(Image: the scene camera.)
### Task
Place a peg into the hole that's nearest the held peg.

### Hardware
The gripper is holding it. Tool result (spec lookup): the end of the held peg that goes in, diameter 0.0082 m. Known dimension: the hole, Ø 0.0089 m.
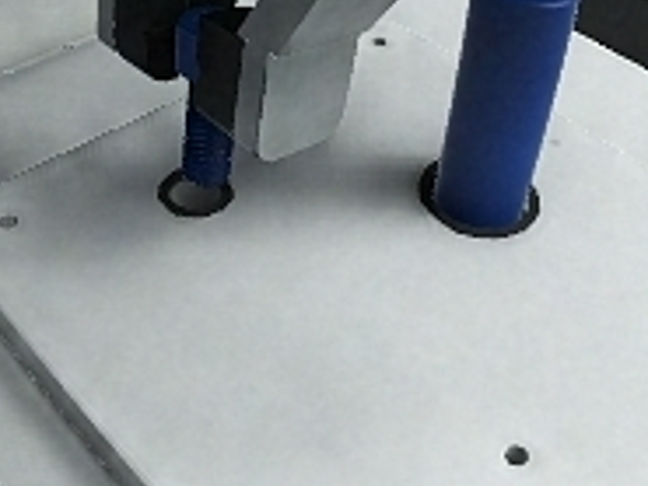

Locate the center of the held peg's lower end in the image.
(205, 174)
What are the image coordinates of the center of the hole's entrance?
(195, 191)
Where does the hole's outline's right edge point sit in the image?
(222, 191)
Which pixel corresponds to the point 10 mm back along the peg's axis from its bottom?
(210, 124)
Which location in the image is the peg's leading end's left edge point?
(181, 173)
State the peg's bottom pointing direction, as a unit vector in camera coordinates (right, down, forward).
[-0.05, 0.81, 0.58]
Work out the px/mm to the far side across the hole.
3.9
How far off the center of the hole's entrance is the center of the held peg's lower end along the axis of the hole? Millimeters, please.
2.3 mm
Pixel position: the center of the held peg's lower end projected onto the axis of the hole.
(195, 181)
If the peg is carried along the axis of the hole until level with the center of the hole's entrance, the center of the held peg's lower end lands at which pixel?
(205, 184)
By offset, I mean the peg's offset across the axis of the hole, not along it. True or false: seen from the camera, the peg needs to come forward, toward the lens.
True
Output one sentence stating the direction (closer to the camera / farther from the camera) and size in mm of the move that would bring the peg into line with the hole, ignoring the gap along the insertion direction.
Move it 1.7 mm closer to the camera.
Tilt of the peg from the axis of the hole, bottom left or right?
left
